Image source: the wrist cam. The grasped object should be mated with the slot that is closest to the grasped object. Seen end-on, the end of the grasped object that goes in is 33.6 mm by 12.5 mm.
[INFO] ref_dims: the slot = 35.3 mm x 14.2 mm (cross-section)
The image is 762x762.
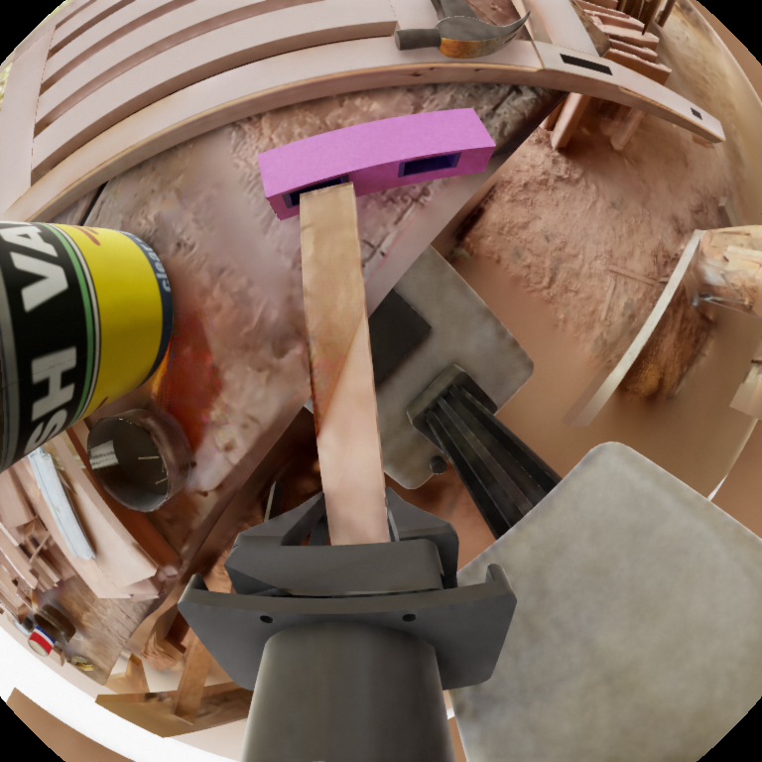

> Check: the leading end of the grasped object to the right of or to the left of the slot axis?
Right
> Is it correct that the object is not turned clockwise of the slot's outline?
Yes
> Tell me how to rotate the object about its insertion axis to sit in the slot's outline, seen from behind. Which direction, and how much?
Clockwise, 6 degrees
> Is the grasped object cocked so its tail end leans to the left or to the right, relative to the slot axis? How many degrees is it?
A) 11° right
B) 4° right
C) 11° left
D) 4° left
C
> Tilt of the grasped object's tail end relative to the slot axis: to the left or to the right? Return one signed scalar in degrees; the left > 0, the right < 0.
11
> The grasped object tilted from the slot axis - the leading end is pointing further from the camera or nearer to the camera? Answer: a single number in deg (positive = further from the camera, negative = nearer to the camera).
1
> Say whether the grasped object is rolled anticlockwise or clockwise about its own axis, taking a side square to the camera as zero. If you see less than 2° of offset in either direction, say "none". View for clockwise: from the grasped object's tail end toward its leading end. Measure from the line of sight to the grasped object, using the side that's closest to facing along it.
Anticlockwise
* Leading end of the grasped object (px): (327, 191)
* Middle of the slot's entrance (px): (316, 191)
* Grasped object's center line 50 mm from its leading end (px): (333, 262)
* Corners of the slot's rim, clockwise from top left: (287, 194), (342, 177), (344, 189), (292, 205)
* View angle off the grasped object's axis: 55°
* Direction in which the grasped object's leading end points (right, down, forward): [-0.11, -0.99, 0.05]
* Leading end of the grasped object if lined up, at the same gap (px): (317, 195)
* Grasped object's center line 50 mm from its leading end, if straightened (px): (348, 259)
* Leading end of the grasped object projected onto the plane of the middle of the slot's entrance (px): (326, 187)
